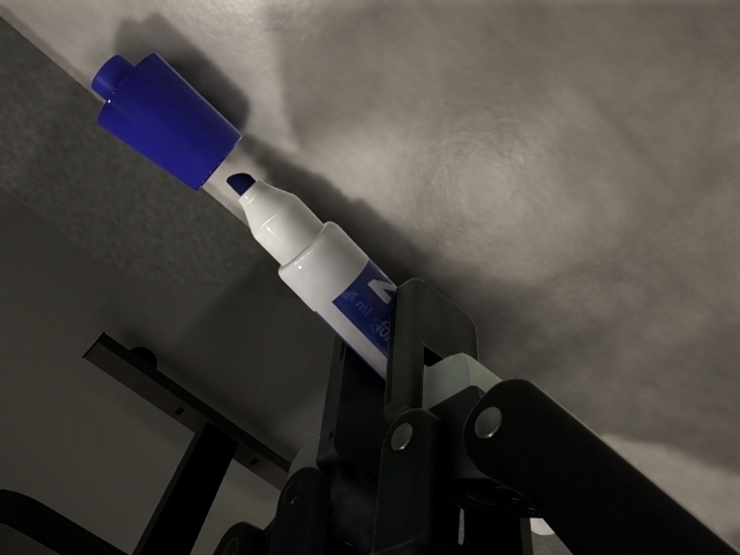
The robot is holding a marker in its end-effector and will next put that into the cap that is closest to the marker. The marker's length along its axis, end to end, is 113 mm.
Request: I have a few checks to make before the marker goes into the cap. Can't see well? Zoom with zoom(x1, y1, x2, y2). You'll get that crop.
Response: zoom(160, 100, 360, 300)
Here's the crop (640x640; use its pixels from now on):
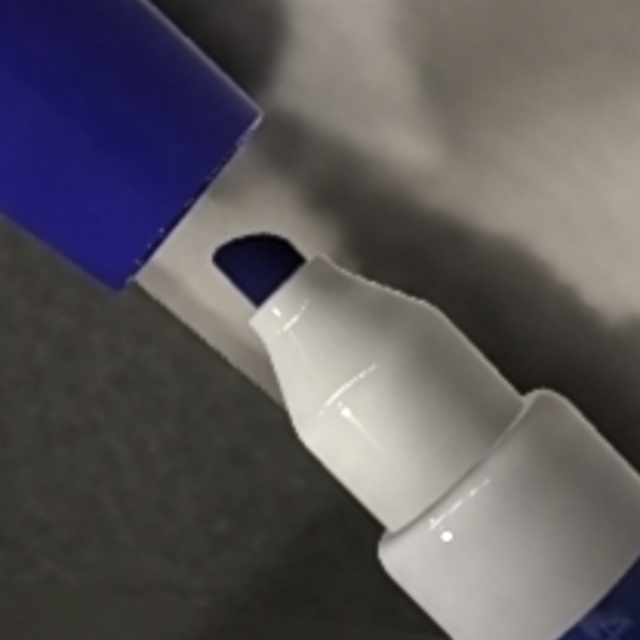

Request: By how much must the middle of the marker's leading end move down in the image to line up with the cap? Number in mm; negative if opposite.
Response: -1

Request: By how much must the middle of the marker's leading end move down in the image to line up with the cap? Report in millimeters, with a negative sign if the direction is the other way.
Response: -1

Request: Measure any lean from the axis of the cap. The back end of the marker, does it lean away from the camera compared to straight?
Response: No

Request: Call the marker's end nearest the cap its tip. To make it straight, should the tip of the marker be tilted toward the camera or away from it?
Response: The tip should be tilted 3° toward the camera.

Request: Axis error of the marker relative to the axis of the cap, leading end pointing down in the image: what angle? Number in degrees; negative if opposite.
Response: -7

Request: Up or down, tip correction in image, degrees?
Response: Down 7°

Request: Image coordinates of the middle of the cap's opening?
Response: x=191, y=203

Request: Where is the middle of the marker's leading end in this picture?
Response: x=224, y=241

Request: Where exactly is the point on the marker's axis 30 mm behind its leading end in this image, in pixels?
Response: x=534, y=559

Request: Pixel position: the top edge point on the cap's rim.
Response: x=255, y=124

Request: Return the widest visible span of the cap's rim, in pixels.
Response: 203 px

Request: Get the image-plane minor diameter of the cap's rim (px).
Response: 5 px

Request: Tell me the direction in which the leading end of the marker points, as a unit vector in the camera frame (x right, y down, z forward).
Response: [-0.68, -0.71, -0.21]

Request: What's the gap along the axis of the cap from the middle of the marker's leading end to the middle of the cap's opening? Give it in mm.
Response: 3 mm

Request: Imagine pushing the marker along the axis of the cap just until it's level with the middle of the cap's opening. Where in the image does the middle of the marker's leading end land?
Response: x=186, y=210
